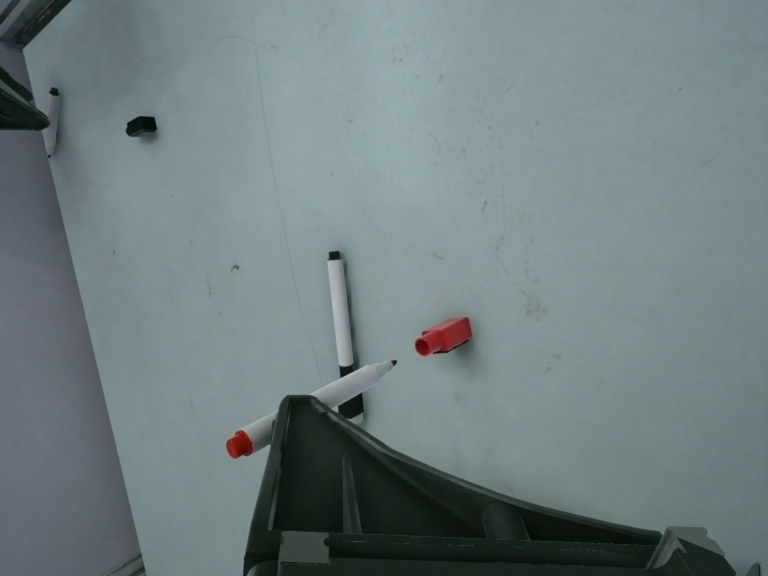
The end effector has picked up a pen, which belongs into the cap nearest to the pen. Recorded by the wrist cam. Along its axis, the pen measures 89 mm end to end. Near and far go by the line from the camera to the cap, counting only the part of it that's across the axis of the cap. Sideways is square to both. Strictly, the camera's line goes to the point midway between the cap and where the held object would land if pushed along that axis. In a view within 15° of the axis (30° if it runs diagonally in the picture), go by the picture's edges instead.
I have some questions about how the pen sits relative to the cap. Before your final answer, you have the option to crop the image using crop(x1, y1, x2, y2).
crop(340, 320, 450, 430)
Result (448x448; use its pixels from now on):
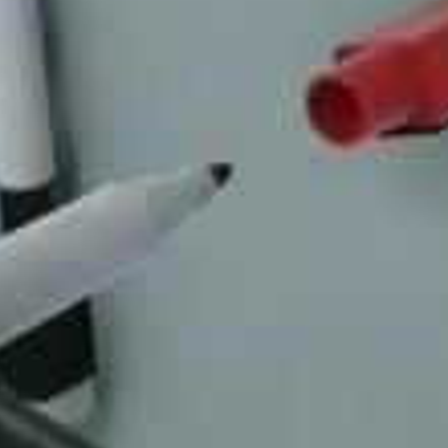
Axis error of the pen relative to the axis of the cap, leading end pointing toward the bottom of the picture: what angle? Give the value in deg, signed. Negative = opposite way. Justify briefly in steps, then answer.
Leading end at [228, 168]
30 mm back along its center line: [51, 264]
If it were straight, that would be at [48, 263]
The difference has a component of 1.7 px toward the bottom of the picture
At about 9.81 px/mm, that's 1.7 / 9.81 = 0.2 mm
Its tail end leans asin(0.2 / 30) = 0° that way
Answer: 0
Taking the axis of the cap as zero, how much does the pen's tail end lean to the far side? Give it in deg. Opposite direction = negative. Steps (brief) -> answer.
Leading end at [228, 168]
30 mm back along its center line: [51, 264]
If it were straight, that would be at [48, 263]
The difference has a component of 2.3 px to the near side
At about 6.29 px/mm, that's 2.3 / 6.29 = 0.4 mm
Its tail end leans asin(0.4 / 30) = 1° that way, so its leading end points to the far side
Answer: -1
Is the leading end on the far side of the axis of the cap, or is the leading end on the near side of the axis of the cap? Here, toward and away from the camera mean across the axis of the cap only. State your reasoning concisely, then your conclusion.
Leading end at [228, 168], cap at [335, 110]
Gap along the axis ≈ 9.9 mm
Pushed straight in, it lands at [281, 141]
Its miss has a component of 62.5 px to the far side
Scale that way ≈ 6.4 px/mm
Offset = 62.5 / 6.4 = 9.8 mm
Answer: far side
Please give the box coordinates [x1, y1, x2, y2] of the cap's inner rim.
[309, 79, 362, 141]
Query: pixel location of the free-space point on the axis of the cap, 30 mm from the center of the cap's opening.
[167, 199]
